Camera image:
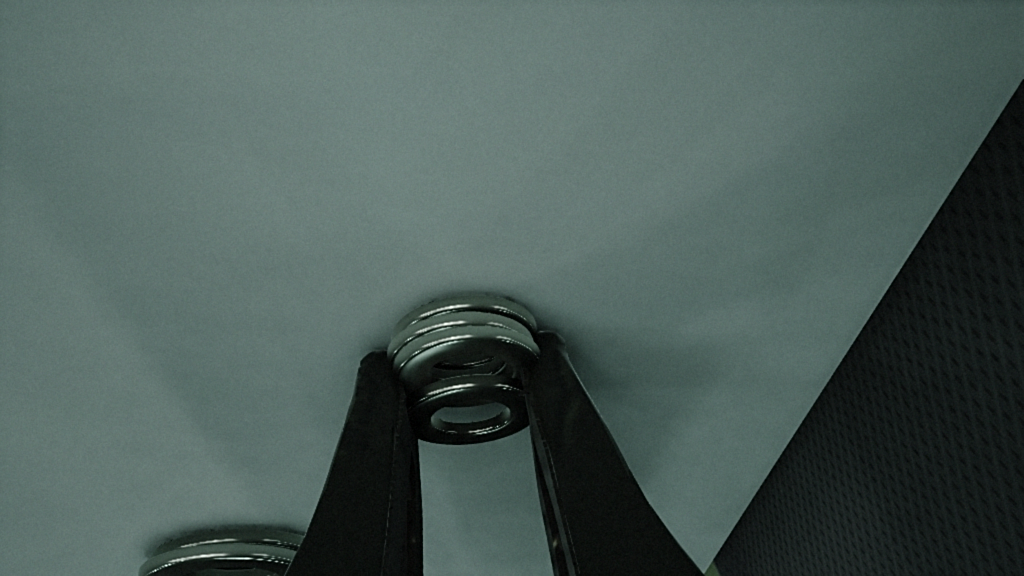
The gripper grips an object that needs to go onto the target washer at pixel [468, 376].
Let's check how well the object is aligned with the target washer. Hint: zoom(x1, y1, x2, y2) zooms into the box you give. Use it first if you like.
zoom(310, 270, 600, 560)
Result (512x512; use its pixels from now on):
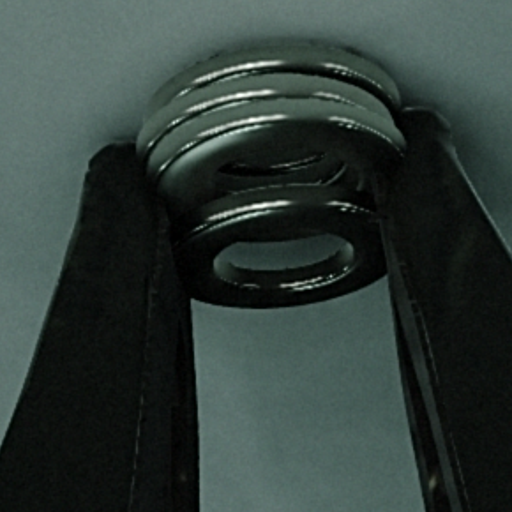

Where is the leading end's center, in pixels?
(281, 239)

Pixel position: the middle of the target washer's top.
(280, 188)

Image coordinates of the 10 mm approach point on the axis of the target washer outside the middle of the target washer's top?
(292, 313)

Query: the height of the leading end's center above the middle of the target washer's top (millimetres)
0 mm

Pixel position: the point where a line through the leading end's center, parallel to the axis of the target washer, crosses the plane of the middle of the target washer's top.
(281, 235)

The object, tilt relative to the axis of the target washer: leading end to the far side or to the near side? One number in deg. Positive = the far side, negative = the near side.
-1

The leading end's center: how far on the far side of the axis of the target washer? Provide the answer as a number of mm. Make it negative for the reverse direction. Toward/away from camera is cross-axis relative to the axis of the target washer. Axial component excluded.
8
